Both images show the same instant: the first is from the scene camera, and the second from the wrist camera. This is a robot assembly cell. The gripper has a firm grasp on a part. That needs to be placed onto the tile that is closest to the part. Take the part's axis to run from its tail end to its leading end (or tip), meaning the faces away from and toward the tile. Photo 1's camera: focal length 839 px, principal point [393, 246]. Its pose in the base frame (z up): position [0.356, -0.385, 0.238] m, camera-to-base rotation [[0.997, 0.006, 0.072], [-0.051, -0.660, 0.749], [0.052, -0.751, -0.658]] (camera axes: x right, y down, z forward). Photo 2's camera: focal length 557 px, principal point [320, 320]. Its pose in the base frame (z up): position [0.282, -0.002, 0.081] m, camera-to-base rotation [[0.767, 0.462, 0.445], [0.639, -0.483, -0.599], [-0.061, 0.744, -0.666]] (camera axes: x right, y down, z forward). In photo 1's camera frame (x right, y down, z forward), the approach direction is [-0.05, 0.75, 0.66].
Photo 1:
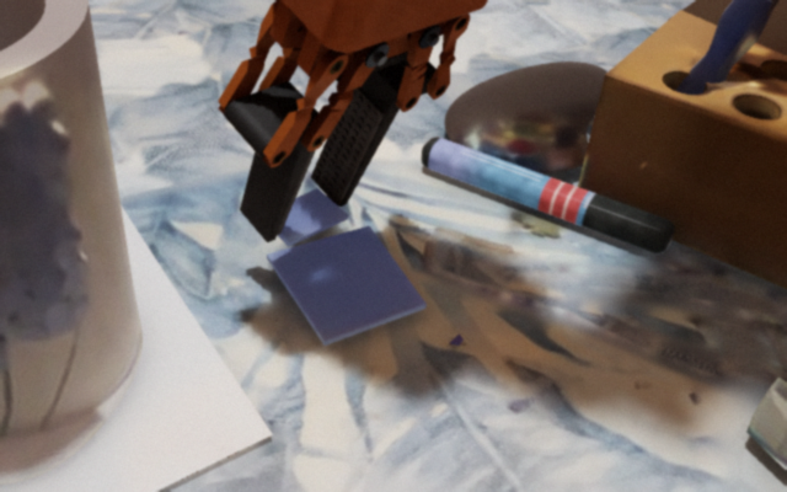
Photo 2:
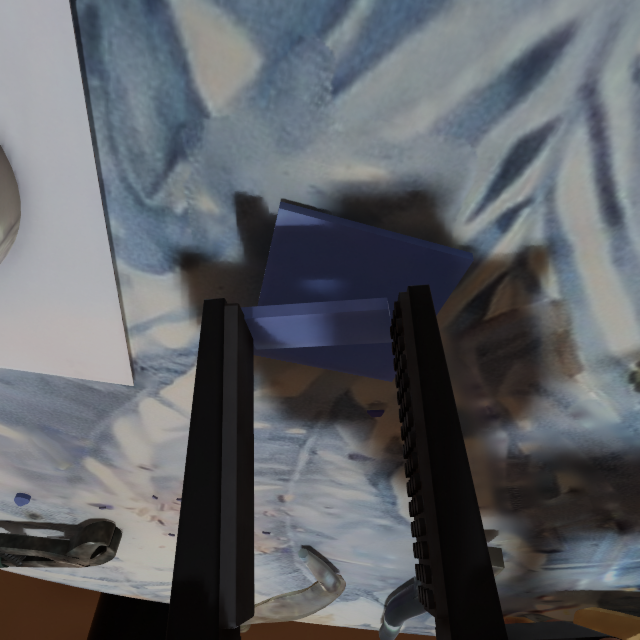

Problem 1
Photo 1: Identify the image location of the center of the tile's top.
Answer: [347, 277]

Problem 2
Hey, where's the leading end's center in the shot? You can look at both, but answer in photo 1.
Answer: [304, 218]

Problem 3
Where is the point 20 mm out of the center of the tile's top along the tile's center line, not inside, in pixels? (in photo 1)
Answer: [347, 246]

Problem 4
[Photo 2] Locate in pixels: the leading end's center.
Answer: [321, 320]

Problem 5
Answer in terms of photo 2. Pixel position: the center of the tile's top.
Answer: [348, 309]

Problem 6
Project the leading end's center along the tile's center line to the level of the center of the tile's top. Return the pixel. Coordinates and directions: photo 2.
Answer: [326, 252]

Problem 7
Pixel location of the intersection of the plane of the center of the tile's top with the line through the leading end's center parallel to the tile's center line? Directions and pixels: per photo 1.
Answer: [305, 258]

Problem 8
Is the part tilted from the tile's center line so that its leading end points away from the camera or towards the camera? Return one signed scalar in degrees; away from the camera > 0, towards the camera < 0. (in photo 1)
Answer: 9.8

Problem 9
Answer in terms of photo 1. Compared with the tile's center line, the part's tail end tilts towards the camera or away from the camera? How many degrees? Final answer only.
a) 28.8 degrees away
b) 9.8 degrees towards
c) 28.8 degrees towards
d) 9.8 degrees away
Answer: b

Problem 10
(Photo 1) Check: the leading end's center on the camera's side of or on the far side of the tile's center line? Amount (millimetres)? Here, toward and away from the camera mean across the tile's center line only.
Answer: 13 mm to the far side

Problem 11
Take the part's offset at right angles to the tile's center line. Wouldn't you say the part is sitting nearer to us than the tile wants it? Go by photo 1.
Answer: No
